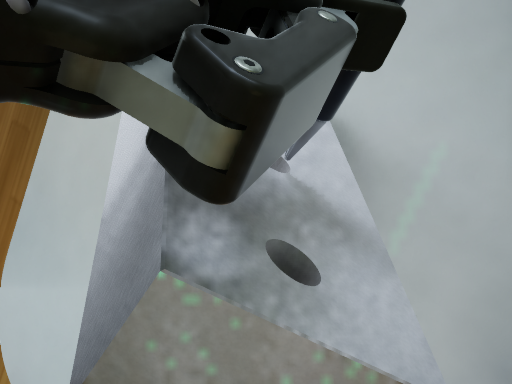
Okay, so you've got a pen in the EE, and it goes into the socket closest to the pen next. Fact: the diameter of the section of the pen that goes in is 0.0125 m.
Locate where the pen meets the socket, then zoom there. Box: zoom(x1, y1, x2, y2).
zoom(240, 120, 340, 220)
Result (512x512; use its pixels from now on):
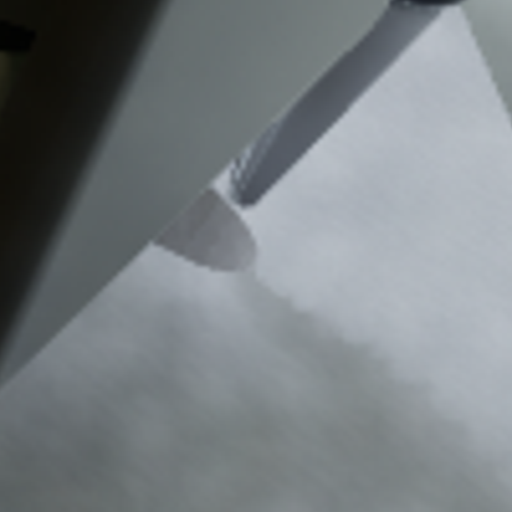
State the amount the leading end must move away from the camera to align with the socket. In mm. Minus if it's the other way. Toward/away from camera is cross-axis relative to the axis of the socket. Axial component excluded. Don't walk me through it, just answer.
+4.0
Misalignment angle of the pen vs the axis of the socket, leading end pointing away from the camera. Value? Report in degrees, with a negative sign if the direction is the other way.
+6
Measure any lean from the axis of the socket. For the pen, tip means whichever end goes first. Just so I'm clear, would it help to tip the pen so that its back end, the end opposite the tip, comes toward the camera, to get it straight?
No
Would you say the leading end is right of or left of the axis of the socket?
right
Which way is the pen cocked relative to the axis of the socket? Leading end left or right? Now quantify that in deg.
right, 5°
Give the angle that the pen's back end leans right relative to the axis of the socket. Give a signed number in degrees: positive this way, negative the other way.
-5
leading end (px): x=238, y=201
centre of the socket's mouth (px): x=148, y=187
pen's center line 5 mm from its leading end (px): x=274, y=142
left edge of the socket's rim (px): x=38, y=108
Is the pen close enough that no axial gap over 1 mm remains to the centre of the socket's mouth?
no
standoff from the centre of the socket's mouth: 4.2 mm
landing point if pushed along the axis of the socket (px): x=203, y=250
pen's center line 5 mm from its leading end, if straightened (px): x=280, y=143
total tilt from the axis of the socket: 7°
